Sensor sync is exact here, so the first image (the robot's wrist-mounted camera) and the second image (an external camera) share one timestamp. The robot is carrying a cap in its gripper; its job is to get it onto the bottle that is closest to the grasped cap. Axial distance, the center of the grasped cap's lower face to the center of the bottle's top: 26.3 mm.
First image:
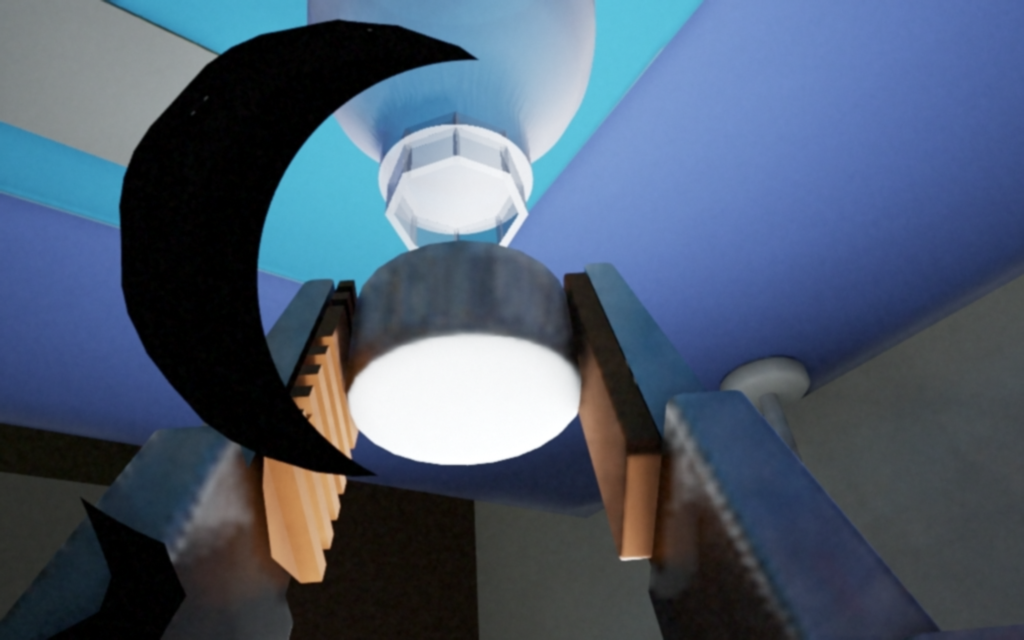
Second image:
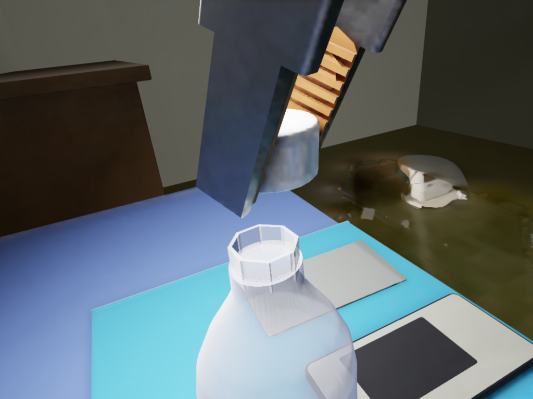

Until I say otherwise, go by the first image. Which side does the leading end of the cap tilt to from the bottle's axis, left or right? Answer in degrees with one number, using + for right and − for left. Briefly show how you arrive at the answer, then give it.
Leading end at (463, 314)
10 mm back along its center line: (465, 371)
If it were straight, that would be at (464, 374)
The difference has a component of 0.2 px right
At about 7.59 px/mm, that's 0.2 / 7.59 = 0.0 mm
Its rear end leans asin(0.0 / 10) = 0° that way
=> 0
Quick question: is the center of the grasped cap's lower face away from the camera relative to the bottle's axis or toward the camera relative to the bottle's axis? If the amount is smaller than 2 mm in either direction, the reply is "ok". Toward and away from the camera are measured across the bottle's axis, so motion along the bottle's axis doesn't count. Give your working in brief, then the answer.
The first image: leading end at (463, 314), bottle at (457, 214)
The second image: leading end at (267, 172), bottle at (263, 241)
Let g be the gap along the axis, d the offset away from the first image's camera, and s the offset to the right in the first image
s ≈ 0.5 mm
In the first image it looks 14.0 mm out along the axis: 0.68 g + 0.73 d = 14.0
In the second image it looks 3.7 mm across the axis (right is positive): -0.77 d - 0.64 s = 3.7
Solving: g = 26.2 mm, d = -5.2 mm
=> Toward
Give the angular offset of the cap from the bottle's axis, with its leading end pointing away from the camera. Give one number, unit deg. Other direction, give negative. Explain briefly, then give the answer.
If it were straight, the cap would be seen about 52° from end-on
It's seen about 48° from end-on
Its rear end leans 52 - 48 = 4° toward the camera, so its leading end points away from the camera
=> 4
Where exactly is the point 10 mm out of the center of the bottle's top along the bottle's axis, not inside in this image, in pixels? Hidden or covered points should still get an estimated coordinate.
(458, 256)
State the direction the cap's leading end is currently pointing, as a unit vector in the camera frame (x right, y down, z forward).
[-0.08, -0.75, 0.65]
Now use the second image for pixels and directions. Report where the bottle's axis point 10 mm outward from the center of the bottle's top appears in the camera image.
(260, 216)
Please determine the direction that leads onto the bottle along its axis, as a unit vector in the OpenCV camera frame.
[0.10, 0.90, 0.43]
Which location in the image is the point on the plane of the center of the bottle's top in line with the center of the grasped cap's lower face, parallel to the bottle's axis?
(275, 246)
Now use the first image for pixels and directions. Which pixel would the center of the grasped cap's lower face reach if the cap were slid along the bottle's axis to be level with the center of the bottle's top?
(459, 191)
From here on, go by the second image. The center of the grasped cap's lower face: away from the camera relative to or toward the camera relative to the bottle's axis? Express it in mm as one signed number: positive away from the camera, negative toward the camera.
-3.6
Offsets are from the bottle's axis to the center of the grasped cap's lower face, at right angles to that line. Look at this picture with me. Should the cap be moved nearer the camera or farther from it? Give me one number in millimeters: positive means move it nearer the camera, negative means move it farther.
-3.6 mm
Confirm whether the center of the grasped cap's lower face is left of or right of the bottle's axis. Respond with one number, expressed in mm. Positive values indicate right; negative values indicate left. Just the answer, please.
3.8
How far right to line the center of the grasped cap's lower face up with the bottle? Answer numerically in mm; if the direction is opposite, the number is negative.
-3.8
